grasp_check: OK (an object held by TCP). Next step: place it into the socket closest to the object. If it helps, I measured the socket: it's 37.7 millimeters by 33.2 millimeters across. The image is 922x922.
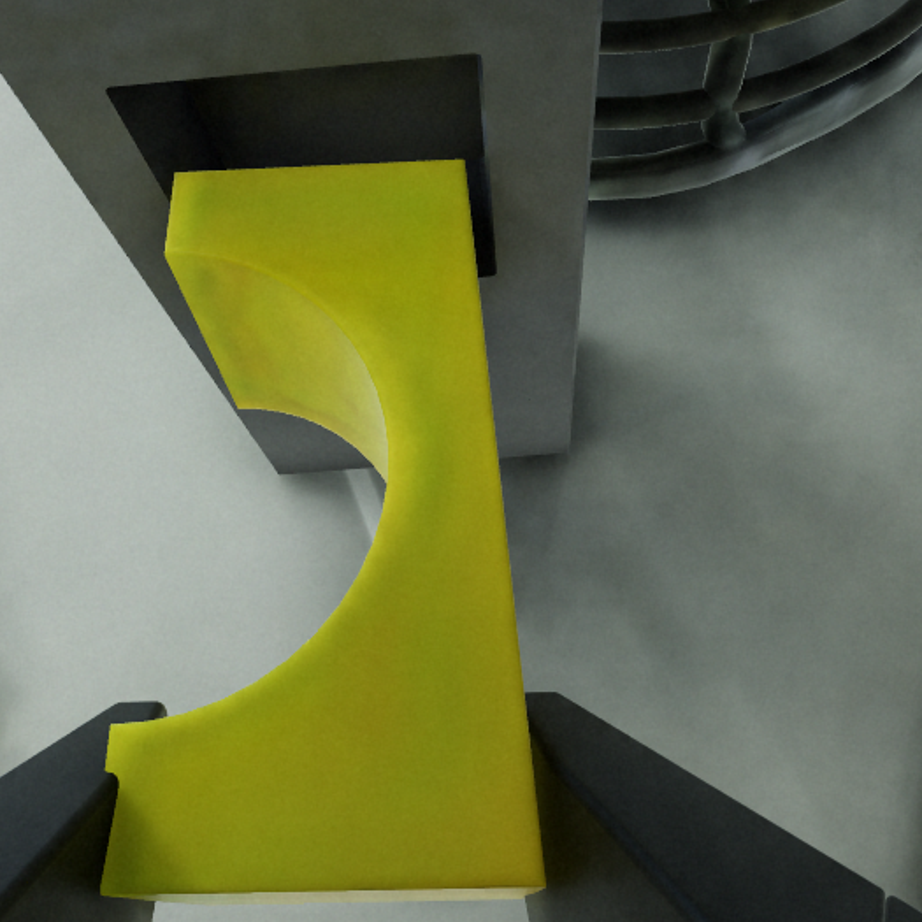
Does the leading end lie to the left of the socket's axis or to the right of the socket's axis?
Right

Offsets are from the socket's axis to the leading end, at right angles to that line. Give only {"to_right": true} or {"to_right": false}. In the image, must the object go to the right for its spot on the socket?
{"to_right": false}

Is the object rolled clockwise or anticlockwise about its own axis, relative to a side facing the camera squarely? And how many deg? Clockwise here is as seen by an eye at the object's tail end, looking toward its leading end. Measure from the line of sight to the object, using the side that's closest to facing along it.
7 degrees anticlockwise

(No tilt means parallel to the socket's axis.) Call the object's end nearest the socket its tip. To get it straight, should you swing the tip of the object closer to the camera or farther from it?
closer

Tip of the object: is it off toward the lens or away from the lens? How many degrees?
Away from the lens, 3°

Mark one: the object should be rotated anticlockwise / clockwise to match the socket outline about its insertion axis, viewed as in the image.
anticlockwise

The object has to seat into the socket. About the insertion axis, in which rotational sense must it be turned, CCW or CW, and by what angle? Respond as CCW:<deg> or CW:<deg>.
CCW:4

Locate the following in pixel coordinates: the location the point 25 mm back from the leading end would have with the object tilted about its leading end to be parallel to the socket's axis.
[339, 468]

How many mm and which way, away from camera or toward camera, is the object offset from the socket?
9.5 mm away from the camera.

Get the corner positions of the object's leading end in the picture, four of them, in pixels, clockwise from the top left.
[174, 169], [464, 145], [466, 326], [243, 342]

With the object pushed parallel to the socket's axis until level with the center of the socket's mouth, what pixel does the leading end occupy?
[338, 247]

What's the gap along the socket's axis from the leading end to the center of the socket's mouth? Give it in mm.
1.3 mm

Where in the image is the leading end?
[338, 257]

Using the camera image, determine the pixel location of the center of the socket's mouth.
[329, 195]
